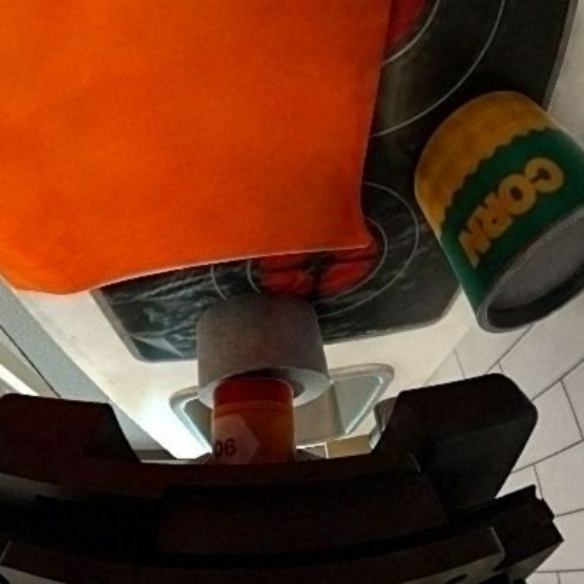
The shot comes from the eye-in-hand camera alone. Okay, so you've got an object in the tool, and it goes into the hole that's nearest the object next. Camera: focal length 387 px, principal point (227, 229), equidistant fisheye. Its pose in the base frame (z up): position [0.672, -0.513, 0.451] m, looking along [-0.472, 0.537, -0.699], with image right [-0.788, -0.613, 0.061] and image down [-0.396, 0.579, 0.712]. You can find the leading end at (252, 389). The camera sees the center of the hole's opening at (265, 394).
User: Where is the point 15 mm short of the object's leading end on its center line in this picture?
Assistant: (253, 422)
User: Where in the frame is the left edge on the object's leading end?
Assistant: (213, 390)
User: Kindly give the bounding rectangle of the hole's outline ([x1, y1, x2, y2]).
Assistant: [224, 378, 305, 406]
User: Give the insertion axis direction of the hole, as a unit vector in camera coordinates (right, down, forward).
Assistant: [-0.06, -0.71, 0.70]
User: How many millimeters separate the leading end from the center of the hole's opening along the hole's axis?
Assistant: 1.5 mm
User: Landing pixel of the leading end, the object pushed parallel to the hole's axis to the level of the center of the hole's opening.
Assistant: (252, 386)
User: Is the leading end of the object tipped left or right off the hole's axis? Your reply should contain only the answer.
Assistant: Right
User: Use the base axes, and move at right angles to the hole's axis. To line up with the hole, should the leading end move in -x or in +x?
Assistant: -x
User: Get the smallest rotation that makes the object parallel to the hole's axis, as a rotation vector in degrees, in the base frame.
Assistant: [3, -2, 0]
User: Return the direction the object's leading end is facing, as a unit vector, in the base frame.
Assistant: [-0.04, -0.06, -1.00]
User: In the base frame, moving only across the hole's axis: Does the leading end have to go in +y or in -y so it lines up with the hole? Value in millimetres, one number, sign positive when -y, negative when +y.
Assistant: -5.5
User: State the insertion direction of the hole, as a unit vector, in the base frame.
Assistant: [0.00, 0.00, -1.00]
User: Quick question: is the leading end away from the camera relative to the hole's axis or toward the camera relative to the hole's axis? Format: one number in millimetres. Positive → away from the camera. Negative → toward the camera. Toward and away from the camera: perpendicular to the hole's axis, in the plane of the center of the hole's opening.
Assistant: -12.6
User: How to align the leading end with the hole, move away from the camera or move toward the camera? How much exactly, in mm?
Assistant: 12.6 mm away
